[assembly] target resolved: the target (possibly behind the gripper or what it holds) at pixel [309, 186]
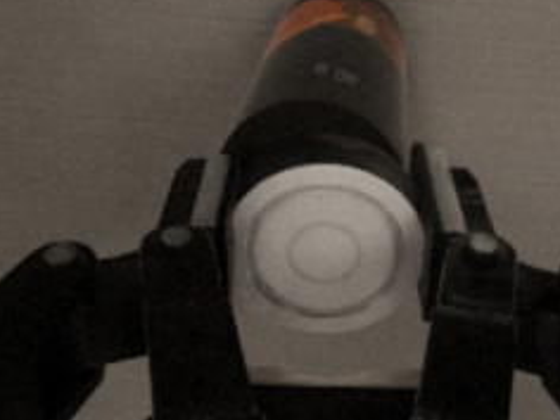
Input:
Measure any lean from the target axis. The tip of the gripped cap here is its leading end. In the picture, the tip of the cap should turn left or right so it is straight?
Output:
right
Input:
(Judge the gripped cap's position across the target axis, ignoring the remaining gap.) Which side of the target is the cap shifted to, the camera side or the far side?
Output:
The far side, 6 mm.
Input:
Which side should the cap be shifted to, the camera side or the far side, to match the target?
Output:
The camera side, 6 mm.
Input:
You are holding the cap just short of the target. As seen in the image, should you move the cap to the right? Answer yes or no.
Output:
No
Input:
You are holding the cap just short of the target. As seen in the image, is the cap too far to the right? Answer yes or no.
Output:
Yes
